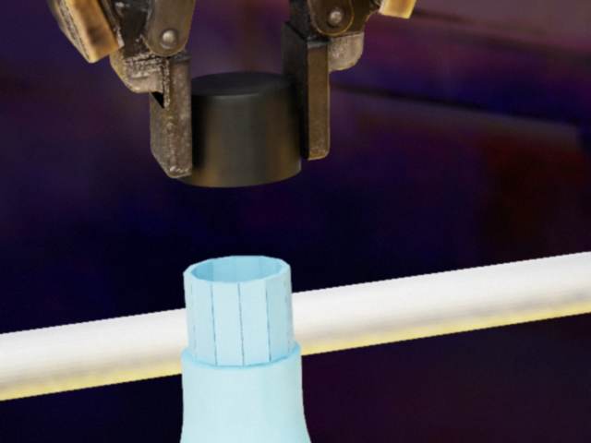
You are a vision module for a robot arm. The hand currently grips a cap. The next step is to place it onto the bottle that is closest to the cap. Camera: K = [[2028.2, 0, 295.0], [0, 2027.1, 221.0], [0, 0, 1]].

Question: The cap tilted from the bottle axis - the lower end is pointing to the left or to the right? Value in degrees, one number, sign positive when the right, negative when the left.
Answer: +1

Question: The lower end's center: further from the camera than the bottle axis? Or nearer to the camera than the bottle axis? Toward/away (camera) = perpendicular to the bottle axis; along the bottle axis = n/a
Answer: further

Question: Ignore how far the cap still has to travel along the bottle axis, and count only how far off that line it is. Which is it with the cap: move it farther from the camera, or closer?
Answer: Move it closer to the camera, 3.8 mm.

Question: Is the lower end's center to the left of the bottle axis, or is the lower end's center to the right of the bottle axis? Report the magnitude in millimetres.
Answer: right, 2.3 mm
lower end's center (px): (238, 172)
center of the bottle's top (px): (236, 269)
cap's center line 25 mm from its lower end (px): (232, 90)
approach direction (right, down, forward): [0.05, 0.97, 0.24]
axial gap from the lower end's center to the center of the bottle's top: 28.8 mm
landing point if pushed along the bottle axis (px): (244, 265)
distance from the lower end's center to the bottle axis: 4.5 mm
